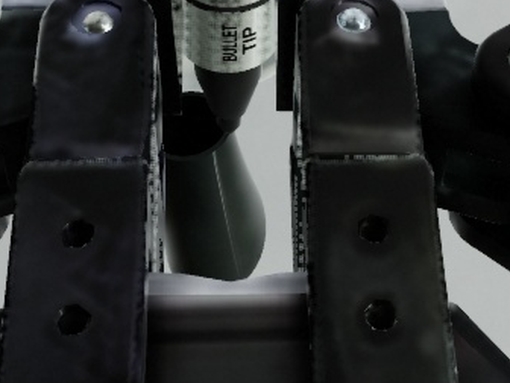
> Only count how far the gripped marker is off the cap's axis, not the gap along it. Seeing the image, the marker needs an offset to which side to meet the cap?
The left
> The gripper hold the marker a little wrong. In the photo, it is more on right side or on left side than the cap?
Right side
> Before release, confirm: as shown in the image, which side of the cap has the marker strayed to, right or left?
Right
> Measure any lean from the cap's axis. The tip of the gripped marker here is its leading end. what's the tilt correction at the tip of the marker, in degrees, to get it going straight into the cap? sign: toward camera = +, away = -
+3°
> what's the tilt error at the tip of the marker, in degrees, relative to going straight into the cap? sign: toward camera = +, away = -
-3°
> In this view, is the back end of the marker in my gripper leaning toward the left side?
No
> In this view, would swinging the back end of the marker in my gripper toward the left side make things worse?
No
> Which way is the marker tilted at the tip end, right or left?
Left
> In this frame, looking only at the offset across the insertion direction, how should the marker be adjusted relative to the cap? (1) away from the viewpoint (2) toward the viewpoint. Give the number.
1
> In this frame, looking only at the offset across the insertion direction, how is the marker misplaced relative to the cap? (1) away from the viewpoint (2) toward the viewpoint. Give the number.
2
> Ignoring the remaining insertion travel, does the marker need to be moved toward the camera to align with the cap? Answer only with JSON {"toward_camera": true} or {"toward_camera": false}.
{"toward_camera": false}
